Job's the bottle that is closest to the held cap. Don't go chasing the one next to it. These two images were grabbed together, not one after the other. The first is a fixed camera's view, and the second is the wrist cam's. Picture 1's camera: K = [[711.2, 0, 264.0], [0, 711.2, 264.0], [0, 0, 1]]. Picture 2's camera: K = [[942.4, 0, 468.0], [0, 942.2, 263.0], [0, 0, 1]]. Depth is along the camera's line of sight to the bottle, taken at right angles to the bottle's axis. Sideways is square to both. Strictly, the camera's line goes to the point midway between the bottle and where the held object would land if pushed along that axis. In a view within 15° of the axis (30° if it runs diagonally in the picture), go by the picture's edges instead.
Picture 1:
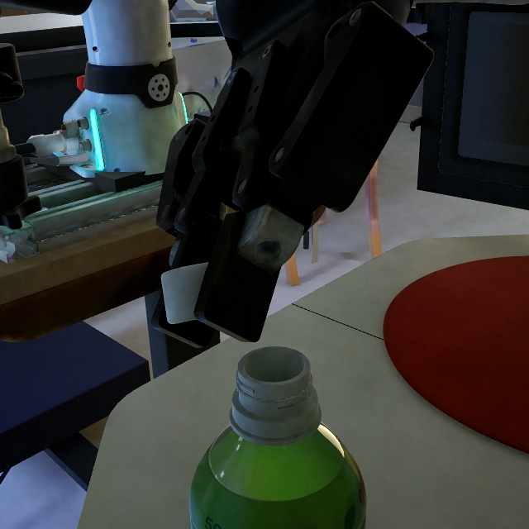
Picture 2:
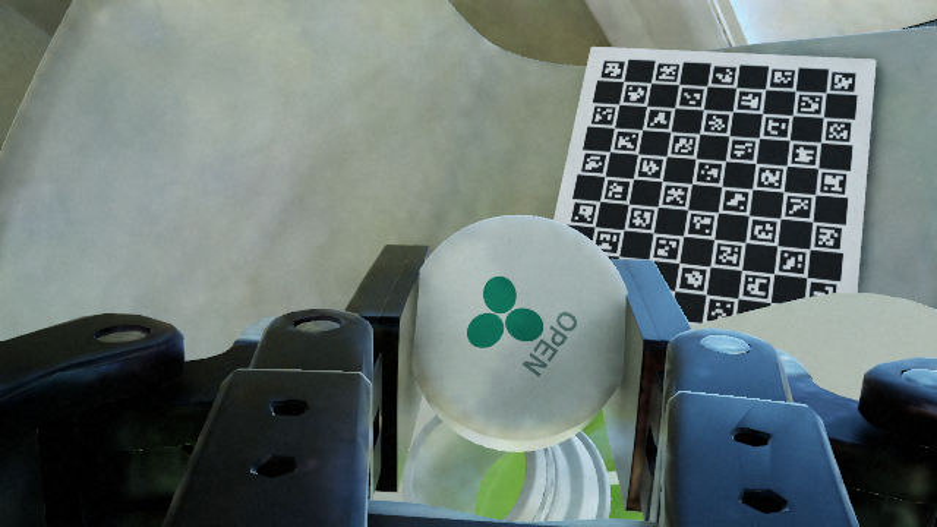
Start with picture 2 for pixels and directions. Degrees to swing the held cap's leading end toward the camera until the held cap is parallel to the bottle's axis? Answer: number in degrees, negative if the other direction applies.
29

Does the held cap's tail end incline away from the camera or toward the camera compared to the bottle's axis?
Toward

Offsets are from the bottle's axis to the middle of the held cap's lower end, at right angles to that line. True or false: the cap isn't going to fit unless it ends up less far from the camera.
False

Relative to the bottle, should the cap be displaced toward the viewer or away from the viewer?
Away from the viewer

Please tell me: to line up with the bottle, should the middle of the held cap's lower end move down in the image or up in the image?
Down

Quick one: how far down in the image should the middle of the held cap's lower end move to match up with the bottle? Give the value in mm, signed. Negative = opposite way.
19.8
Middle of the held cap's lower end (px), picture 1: (212, 317)
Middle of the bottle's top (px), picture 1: (273, 364)
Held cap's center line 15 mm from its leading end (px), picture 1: (205, 273)
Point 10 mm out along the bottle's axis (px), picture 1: (273, 339)
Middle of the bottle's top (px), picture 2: (466, 471)
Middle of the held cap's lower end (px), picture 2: (516, 347)
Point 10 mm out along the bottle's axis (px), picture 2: (435, 454)
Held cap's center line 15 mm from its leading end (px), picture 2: (518, 325)
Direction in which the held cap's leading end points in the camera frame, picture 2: [0.03, 0.28, 0.96]
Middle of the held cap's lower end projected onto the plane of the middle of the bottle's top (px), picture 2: (562, 385)
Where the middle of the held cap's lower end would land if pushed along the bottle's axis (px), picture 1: (215, 359)

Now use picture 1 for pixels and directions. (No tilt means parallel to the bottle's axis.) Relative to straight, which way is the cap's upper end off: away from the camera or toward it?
Its upper end is off away from the camera.

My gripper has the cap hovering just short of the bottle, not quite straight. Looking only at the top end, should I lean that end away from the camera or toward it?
Toward the camera.
